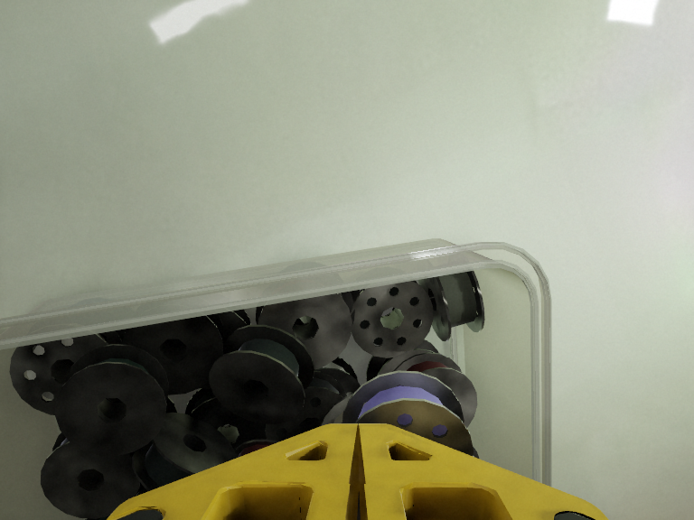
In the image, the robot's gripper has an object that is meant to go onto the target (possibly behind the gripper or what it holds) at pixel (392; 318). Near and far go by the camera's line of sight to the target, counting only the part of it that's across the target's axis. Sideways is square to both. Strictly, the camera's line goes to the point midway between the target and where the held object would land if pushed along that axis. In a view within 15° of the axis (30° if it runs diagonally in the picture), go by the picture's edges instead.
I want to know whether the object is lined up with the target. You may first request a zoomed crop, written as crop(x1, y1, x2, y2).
crop(250, 230, 530, 510)
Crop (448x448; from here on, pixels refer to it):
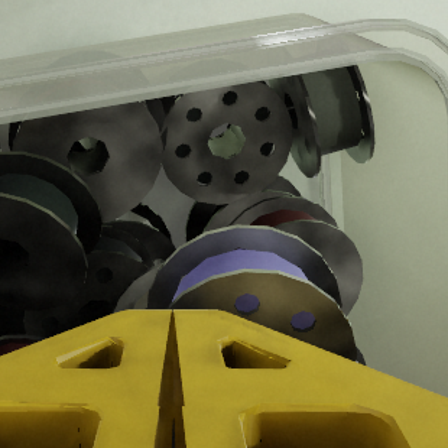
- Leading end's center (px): (243, 309)
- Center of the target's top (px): (226, 141)
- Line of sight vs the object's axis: 36 degrees
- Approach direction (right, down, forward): [-0.19, -0.29, 0.94]
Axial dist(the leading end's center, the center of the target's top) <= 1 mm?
No
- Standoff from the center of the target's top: 44 mm
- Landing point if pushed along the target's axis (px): (162, 152)
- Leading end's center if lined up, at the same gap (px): (330, 291)
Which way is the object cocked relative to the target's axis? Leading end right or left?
Right
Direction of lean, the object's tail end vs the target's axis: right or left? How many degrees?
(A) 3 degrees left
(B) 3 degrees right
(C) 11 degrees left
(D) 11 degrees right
C
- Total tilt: 11 degrees
